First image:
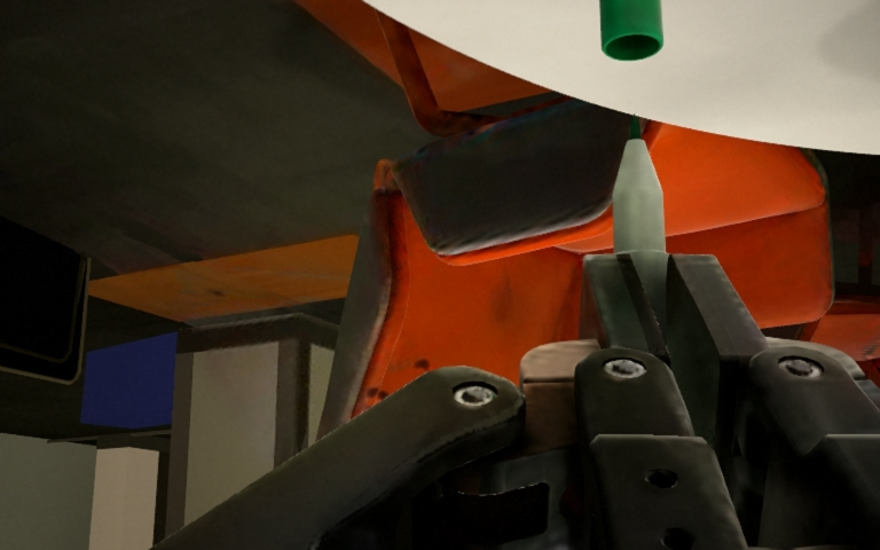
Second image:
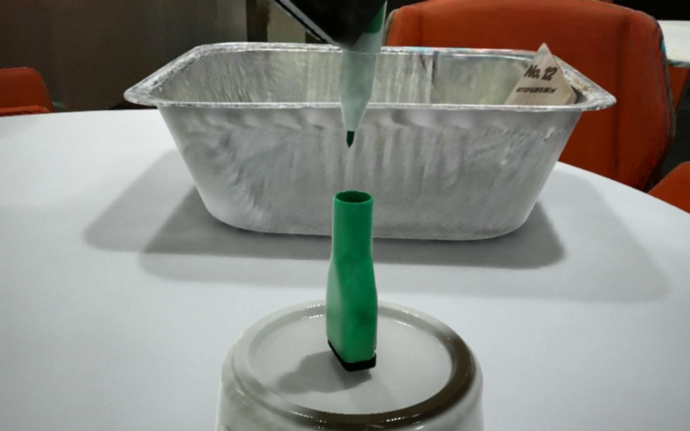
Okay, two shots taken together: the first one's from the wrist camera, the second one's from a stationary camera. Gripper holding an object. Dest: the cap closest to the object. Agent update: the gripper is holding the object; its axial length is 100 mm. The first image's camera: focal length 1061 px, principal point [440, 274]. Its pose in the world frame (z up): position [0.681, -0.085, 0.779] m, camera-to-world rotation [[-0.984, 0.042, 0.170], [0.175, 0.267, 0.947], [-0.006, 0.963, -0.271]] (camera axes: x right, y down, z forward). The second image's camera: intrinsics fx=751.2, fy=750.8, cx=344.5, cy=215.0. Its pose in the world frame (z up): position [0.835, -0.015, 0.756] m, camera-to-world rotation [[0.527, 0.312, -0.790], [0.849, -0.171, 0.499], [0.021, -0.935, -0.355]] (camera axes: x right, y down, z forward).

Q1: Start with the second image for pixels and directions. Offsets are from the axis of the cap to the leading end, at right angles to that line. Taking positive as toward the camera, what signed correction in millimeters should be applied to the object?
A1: -1.3 mm
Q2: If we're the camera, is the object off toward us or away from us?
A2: toward us
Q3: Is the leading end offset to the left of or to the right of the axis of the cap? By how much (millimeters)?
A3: Left, 1.5 mm
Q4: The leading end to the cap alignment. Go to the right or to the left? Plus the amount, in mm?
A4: Right, 1.5 mm
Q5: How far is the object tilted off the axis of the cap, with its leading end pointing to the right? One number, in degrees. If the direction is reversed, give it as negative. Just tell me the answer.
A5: -5
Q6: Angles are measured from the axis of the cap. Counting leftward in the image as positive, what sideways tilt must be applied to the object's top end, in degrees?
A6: 5°
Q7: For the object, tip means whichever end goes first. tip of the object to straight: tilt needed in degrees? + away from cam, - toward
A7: +3°
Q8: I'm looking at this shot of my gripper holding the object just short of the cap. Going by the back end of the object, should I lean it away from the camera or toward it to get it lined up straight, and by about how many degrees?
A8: Toward the camera, 3°
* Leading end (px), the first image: [634, 113]
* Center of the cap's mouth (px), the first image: [632, 47]
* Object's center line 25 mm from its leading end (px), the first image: [639, 257]
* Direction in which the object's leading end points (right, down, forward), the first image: [0.00, -0.98, 0.18]
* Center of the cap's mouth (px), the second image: [353, 196]
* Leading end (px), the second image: [348, 149]
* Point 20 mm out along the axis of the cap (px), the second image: [355, 122]
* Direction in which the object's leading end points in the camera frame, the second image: [-0.11, 0.94, 0.31]
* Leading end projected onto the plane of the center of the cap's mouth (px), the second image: [347, 198]
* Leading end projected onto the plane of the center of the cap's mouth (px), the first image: [630, 42]
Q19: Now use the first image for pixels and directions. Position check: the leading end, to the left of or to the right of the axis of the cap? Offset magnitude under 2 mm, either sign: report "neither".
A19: neither
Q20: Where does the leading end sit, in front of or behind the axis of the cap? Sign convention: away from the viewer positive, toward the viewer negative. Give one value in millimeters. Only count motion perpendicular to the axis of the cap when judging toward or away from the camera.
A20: -1.9
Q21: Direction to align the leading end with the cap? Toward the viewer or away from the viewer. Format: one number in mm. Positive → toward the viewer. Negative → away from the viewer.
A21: -1.9
